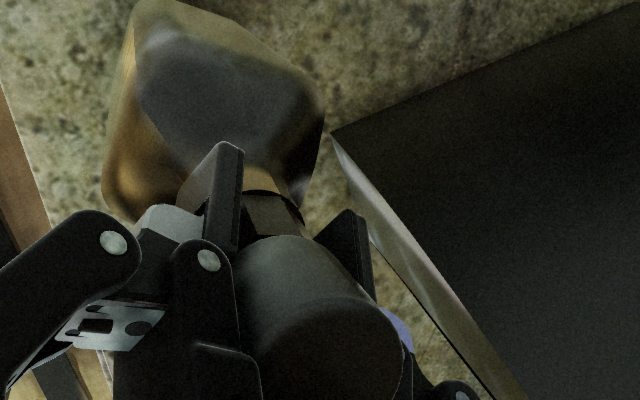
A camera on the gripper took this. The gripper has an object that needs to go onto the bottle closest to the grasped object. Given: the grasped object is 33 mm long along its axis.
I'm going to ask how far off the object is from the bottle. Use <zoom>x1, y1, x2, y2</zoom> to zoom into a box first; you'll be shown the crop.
<zoom>140, 120, 420, 400</zoom>
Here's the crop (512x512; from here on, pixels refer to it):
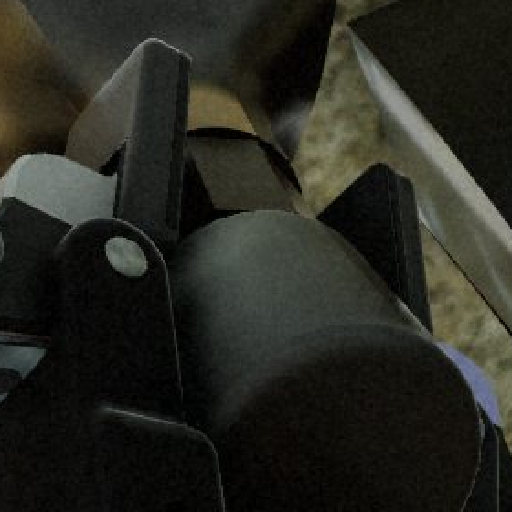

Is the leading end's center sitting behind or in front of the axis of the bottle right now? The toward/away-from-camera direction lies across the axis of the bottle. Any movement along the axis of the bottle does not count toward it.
behind

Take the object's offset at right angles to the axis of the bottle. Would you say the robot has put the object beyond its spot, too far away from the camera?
Yes

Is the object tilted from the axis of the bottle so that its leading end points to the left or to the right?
left

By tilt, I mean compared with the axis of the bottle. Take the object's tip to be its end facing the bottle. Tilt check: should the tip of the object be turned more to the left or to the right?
right

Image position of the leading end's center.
(251, 326)

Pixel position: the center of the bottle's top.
(244, 301)

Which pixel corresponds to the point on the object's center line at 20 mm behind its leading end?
(301, 410)

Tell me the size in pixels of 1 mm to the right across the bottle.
8.4

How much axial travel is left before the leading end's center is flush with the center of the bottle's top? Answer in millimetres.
1.9 mm

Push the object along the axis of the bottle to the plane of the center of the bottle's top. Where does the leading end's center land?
(248, 318)
